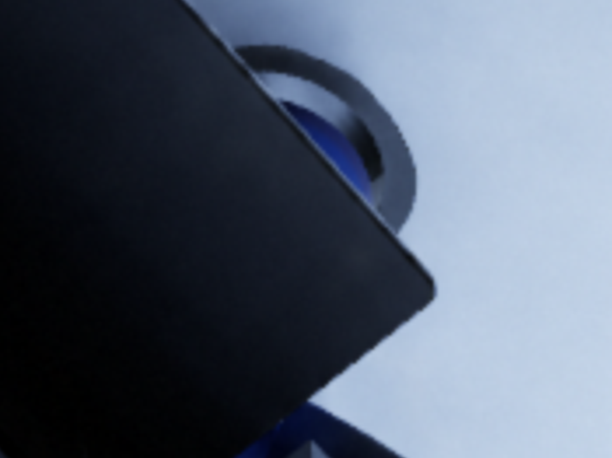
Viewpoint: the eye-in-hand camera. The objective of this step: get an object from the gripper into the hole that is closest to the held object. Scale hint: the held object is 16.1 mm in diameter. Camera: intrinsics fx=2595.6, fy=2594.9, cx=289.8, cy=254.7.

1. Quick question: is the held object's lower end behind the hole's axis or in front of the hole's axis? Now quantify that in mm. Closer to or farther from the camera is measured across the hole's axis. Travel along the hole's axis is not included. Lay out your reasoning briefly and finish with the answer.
Leading end at [271, 185], hole at [276, 165]
Gap along the axis ≈ 3.2 mm
Pushed straight in, it lands at [281, 161]
Its miss has a component of 5.5 px toward the viewer
Scale that way ≈ 10.25 px/mm
Offset = 5.5 / 10.25 = 0.5 mm
Final answer: 0.5 mm in front
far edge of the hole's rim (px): [242, 244]
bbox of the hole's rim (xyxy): [169, 71, 384, 254]
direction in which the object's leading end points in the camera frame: [0.25, -0.53, 0.81]
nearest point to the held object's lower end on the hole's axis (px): [265, 189]
